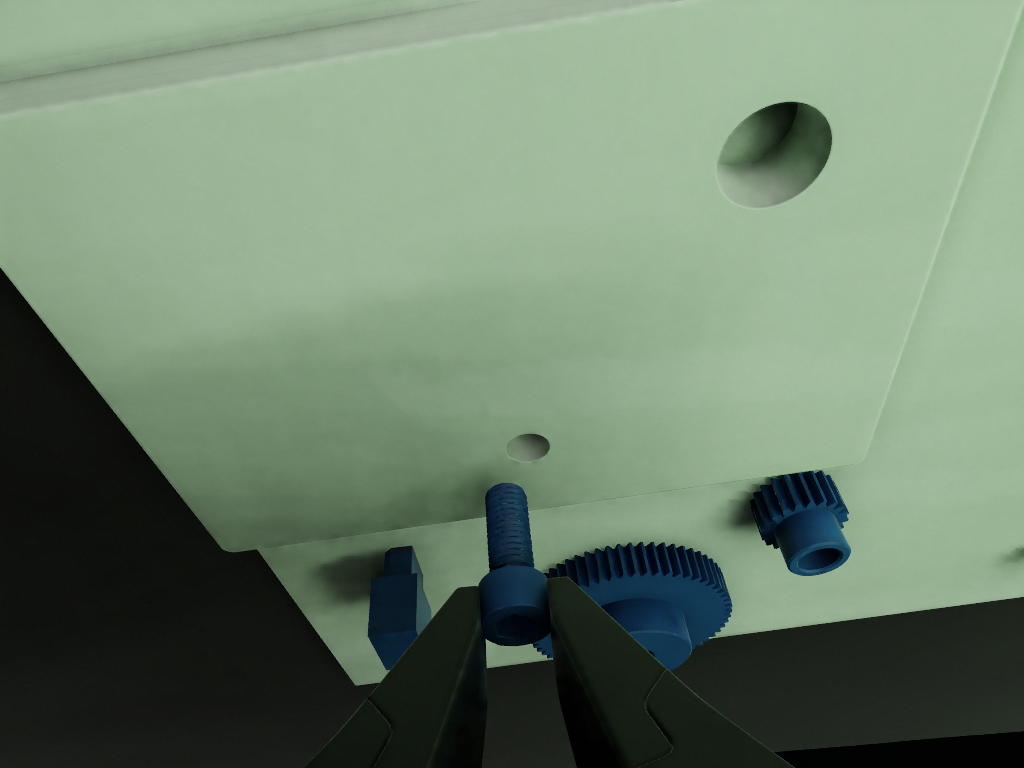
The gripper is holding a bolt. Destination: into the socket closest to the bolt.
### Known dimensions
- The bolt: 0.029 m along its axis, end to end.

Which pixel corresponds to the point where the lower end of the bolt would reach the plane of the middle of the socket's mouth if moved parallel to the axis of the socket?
(501, 450)
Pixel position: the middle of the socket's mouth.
(527, 448)
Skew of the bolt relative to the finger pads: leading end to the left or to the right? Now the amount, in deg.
1 degree left
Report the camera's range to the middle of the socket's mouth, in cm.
15.0 cm
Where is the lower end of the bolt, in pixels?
(505, 496)
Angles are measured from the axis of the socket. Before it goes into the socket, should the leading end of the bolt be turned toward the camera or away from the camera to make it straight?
toward
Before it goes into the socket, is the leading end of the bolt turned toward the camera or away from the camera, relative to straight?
away
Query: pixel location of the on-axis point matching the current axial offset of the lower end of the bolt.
(533, 494)
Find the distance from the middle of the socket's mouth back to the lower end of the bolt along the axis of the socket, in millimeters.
11.9
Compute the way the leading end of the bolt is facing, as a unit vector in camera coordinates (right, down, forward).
[-0.08, -0.64, 0.76]
